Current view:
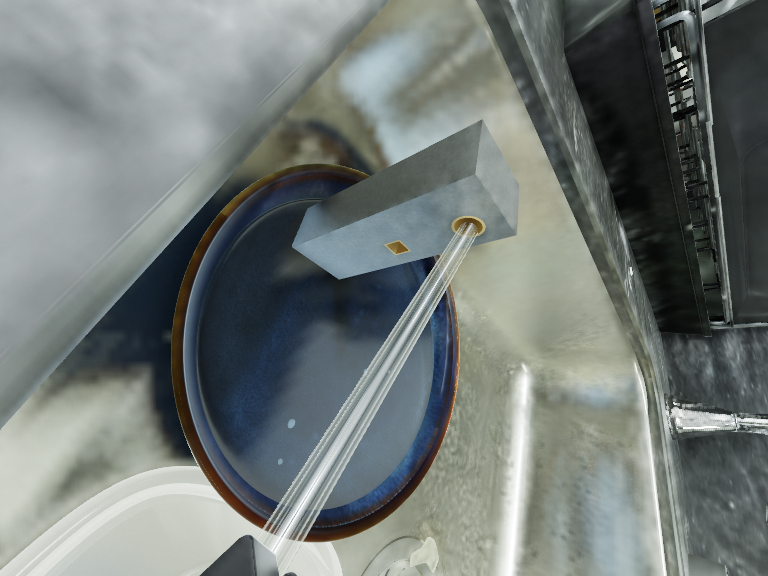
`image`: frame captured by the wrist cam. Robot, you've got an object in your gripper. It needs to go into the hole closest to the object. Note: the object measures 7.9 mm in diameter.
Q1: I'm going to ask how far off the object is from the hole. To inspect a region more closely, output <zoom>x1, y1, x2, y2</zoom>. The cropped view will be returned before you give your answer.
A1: <zoom>410, 200, 520, 310</zoom>
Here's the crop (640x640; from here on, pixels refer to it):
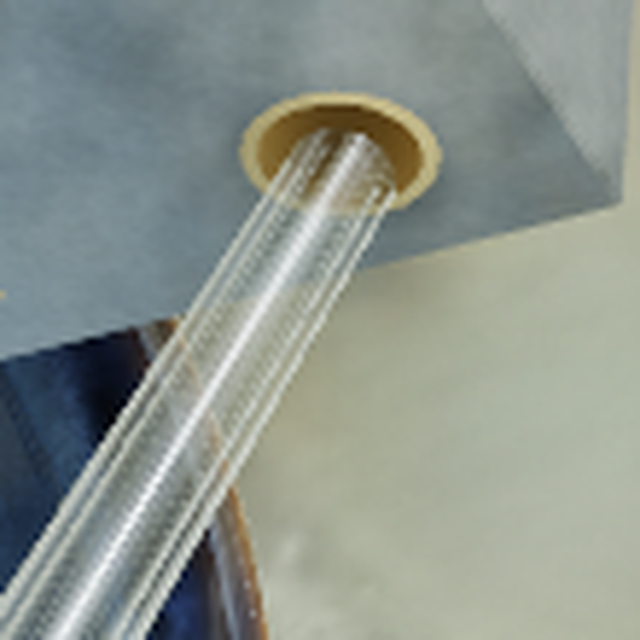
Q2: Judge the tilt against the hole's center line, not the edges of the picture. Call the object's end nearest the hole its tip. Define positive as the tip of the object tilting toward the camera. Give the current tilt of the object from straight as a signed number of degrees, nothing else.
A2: -20
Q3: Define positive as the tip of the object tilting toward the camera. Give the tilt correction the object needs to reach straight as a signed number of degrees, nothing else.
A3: 20
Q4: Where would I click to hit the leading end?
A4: (341, 176)
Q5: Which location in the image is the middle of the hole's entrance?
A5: (338, 157)
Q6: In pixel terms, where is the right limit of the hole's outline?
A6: (422, 164)
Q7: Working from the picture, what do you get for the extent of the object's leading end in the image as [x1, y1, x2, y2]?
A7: [288, 128, 395, 223]
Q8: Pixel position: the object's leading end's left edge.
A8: (289, 165)
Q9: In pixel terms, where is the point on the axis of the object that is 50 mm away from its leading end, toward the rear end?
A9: (72, 618)
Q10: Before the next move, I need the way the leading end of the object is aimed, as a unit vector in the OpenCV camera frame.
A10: [0.47, -0.61, 0.64]
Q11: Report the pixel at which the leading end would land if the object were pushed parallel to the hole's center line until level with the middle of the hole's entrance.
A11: (344, 156)
